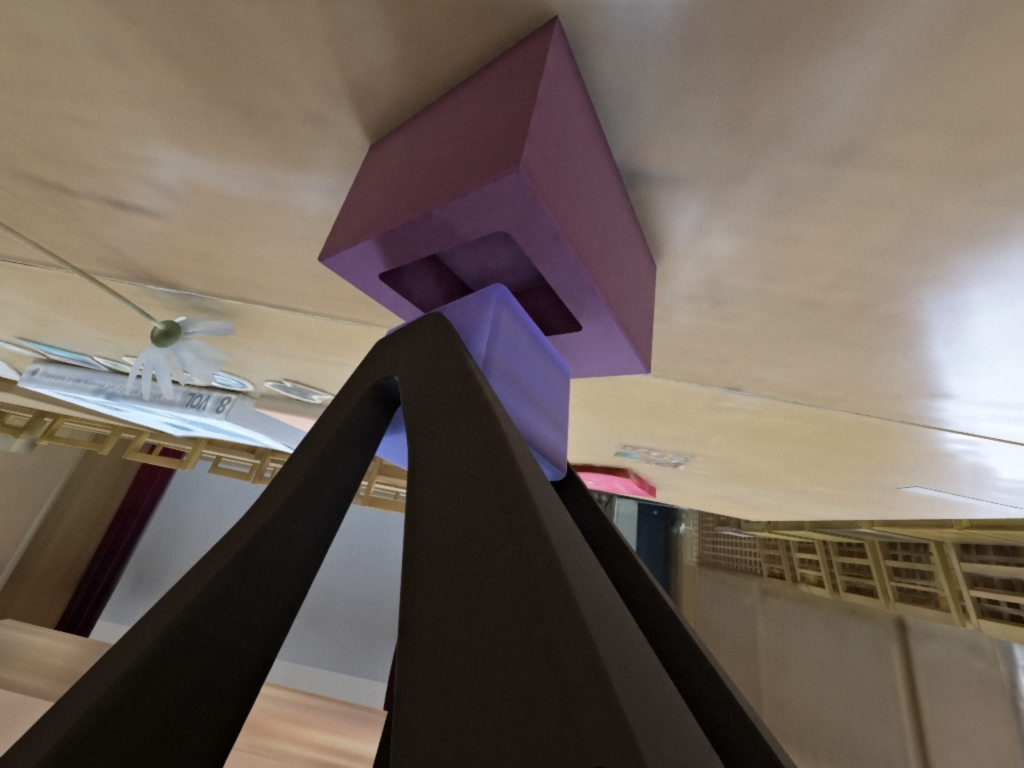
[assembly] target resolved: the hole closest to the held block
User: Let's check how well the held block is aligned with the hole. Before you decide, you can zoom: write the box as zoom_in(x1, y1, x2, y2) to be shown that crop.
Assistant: zoom_in(320, 150, 640, 470)
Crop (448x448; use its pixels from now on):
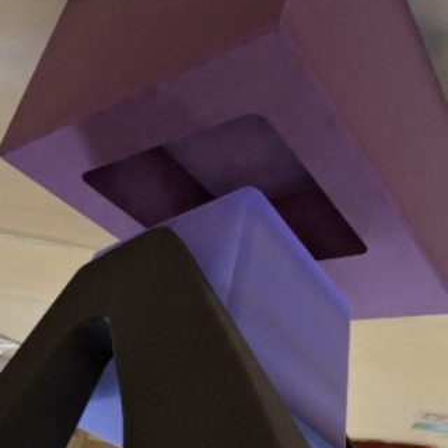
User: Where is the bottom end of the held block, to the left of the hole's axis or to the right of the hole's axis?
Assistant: Right
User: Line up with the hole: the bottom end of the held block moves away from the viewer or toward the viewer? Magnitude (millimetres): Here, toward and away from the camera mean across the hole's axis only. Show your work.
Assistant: Leading end at (226, 276), hole at (228, 215)
Gap along the axis ≈ 8.1 mm
Pushed straight in, it lands at (237, 232)
Its miss has a component of 13.7 px away from the viewer
Scale that way ≈ 3.33 px/mm
Offset = 13.7 / 3.33 = 4.1 mm
Answer: Toward, 4.1 mm
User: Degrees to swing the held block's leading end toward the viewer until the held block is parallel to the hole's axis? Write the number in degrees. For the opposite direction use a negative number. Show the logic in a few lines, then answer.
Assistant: Leading end at (226, 276)
10 mm back along its center line: (214, 330)
If it were straight, that would be at (211, 336)
The difference has a component of 4.8 px toward the viewer
At about 2.2 px/mm, that's 4.8 / 2.2 = 2.2 mm
Its tail end leans asin(2.2 / 10) = 13° that way, so its leading end points away from the viewer
Answer: 13
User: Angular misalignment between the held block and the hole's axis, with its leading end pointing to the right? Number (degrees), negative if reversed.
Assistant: -1
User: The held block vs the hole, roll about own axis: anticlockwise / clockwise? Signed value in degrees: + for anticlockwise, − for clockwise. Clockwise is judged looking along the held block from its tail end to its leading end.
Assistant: 1
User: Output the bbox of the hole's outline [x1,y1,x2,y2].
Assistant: [75, 108, 371, 276]
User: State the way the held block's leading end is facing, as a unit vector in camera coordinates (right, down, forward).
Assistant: [0.12, -0.83, 0.54]
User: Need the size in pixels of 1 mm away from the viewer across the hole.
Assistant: 3.5
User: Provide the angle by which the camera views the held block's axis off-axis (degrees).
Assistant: 52°
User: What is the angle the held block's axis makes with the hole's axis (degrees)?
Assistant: 13°
